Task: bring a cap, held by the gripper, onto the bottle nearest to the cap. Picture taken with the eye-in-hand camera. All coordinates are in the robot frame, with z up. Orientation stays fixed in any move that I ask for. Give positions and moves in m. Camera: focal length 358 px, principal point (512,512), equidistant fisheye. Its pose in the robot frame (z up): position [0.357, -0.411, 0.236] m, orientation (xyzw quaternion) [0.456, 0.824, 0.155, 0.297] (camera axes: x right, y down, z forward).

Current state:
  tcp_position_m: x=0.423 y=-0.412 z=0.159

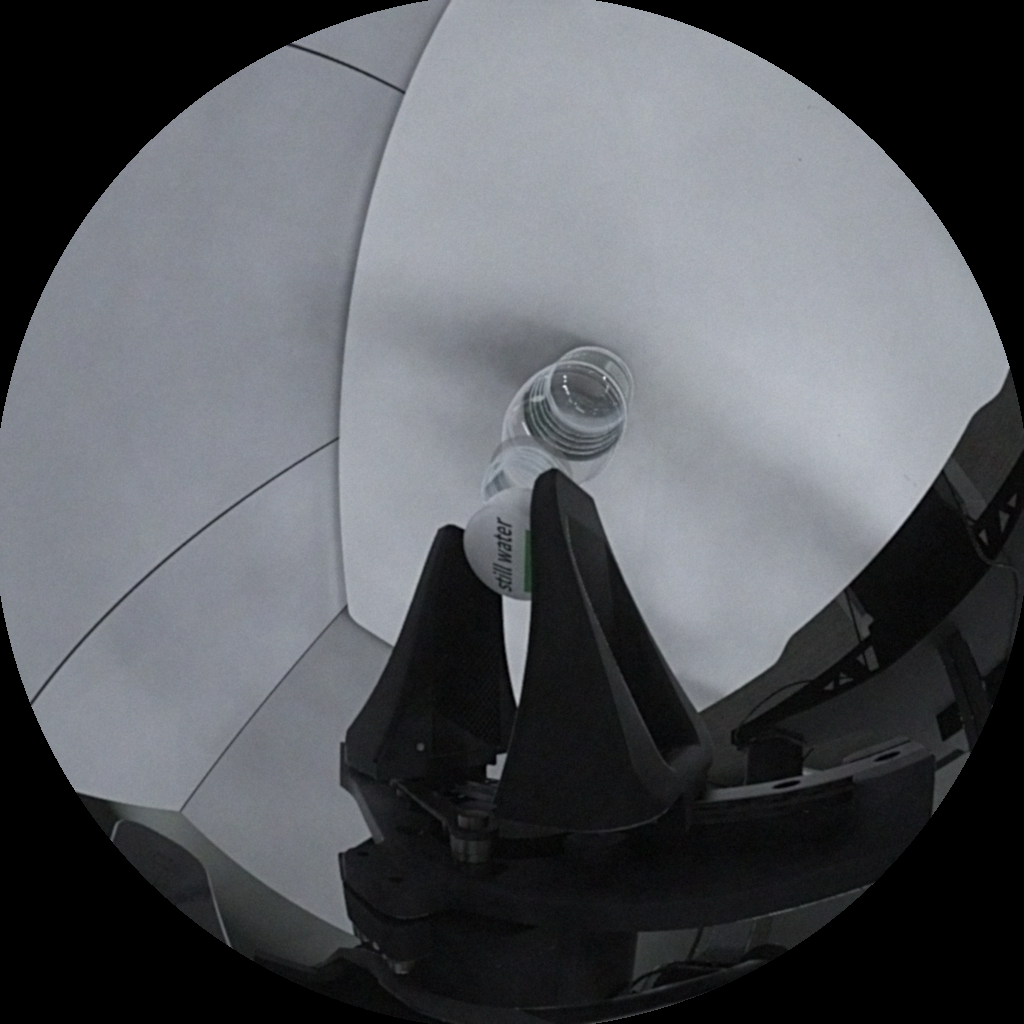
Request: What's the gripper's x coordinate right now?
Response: 0.423 m

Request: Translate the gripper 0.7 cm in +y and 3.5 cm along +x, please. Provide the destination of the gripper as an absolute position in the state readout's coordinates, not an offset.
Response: x=0.458 y=-0.405 z=0.159
